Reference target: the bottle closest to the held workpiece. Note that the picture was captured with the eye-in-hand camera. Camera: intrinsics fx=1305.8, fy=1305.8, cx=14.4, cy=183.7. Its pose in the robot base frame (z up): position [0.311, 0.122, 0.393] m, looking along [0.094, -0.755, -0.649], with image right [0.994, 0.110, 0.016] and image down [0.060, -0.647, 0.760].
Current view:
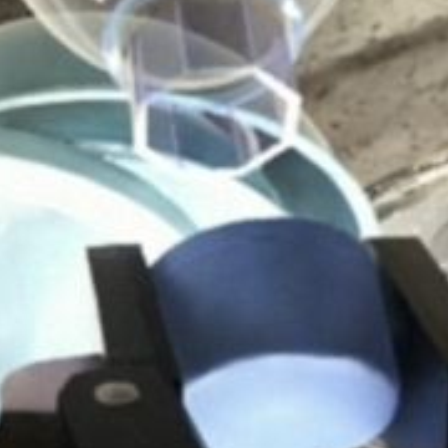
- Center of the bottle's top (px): [215, 124]
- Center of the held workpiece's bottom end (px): [255, 288]
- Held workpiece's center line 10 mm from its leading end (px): [266, 355]
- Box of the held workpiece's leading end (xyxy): [138, 215, 375, 351]
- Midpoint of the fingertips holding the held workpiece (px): [247, 309]
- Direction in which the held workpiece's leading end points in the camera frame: [-0.02, -0.77, 0.63]
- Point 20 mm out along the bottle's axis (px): [233, 233]

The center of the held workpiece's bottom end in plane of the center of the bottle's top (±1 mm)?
No
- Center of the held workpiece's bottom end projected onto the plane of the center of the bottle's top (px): [226, 115]
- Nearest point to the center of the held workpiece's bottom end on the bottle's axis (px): [243, 297]

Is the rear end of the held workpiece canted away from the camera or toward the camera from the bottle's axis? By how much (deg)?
Away, 1.1 deg

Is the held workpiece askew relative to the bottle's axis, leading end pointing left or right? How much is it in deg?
Right, 0.2 deg

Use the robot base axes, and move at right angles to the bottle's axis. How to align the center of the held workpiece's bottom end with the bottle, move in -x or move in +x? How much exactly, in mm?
-x, 1.1 mm

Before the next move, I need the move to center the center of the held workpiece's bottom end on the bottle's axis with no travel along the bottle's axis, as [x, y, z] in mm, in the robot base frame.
[-1.1, -2.1, 0.0]

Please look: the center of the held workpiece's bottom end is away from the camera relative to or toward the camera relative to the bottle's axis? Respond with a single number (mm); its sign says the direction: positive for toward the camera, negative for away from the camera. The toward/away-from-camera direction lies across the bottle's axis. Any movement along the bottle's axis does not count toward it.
+1.6

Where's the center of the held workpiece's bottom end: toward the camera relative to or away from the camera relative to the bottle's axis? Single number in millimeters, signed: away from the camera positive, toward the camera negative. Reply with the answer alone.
-1.6

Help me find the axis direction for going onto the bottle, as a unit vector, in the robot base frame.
[0.00, 0.00, -1.00]

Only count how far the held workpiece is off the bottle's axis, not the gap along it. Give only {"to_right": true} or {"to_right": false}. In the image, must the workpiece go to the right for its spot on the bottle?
{"to_right": false}

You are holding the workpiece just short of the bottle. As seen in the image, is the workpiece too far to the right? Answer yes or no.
Yes
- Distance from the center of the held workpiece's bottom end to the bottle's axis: 2.4 mm
